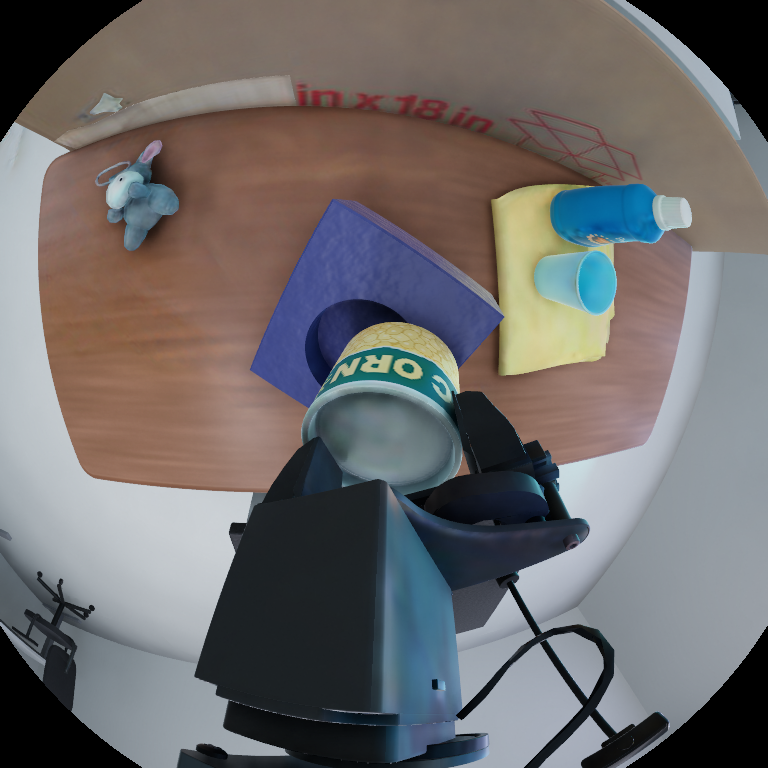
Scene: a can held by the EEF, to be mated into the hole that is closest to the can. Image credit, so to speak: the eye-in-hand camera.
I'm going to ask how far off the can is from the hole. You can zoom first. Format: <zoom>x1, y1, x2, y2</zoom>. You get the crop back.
<zoom>280, 180, 570, 470</zoom>
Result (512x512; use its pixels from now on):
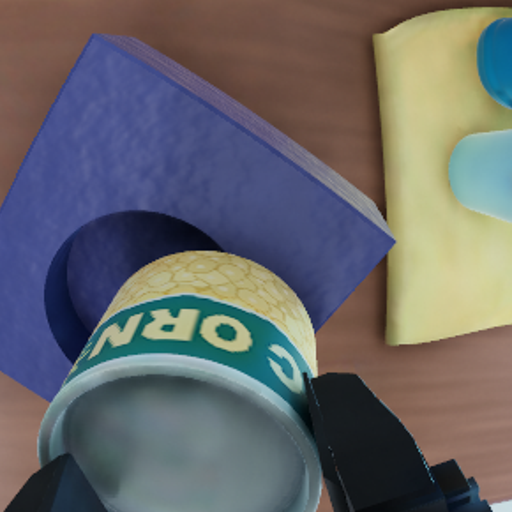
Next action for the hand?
Move the can 22.8 mm left. Then slide it straight in.
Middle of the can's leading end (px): (208, 348)
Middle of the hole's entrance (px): (143, 313)
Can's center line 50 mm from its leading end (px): (181, 461)
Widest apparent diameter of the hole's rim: 211 px
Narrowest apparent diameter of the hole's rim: 184 px
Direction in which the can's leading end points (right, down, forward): [0.16, -0.54, 0.83]
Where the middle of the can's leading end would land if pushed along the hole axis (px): (210, 339)
